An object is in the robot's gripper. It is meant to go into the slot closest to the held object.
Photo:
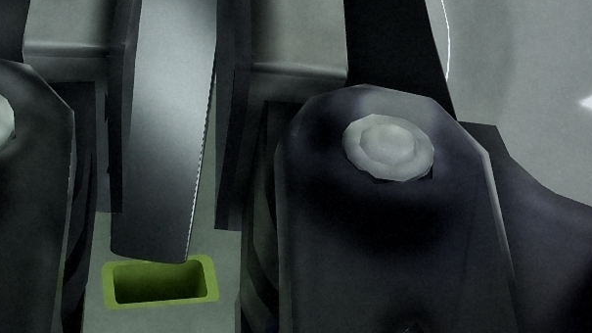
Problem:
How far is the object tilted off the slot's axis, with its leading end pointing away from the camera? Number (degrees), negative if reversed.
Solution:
-4.1
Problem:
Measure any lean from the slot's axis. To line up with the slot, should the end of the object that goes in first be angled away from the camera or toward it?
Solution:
away
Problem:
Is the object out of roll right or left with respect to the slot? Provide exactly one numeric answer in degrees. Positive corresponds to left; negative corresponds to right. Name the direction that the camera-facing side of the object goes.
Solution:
14.3
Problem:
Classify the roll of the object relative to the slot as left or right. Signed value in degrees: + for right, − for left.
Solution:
-14.3
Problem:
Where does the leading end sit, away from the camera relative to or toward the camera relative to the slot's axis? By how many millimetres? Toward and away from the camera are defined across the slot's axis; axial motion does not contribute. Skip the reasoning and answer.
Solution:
toward, 9.5 mm
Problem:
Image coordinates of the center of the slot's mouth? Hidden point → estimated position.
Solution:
(159, 281)
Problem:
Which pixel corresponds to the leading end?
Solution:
(148, 252)
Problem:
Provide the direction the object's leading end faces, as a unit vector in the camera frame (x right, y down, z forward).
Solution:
[-0.03, 0.76, 0.65]
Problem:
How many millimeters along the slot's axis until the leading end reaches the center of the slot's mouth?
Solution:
23.7 mm
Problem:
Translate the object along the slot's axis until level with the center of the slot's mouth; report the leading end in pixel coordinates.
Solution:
(143, 331)
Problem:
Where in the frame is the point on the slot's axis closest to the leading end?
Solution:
(166, 199)
